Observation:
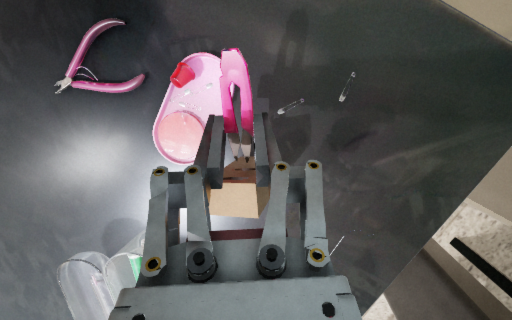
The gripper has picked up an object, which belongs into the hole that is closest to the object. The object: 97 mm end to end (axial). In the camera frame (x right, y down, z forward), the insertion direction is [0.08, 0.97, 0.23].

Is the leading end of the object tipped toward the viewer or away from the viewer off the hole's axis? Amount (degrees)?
away, 26 degrees

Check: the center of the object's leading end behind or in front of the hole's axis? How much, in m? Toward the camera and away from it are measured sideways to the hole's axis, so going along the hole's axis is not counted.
Can't tell exactly from this view: probably between 0.0000 m and 0.0140 m behind. I'd look again from closer, or from another side.

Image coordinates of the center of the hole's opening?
(245, 169)

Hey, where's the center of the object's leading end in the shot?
(242, 163)

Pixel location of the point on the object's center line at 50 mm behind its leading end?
(237, 113)

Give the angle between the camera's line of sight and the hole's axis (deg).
74 degrees

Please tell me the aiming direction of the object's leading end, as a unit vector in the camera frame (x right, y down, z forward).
[0.03, 0.77, 0.64]

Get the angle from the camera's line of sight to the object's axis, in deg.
50 degrees

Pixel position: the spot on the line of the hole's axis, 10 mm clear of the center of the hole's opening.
(244, 158)

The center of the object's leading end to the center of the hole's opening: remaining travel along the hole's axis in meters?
0.0055 m

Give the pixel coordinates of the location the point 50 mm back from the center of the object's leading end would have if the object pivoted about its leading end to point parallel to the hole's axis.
(236, 106)

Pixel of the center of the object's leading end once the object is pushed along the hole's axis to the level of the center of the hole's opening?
(242, 169)
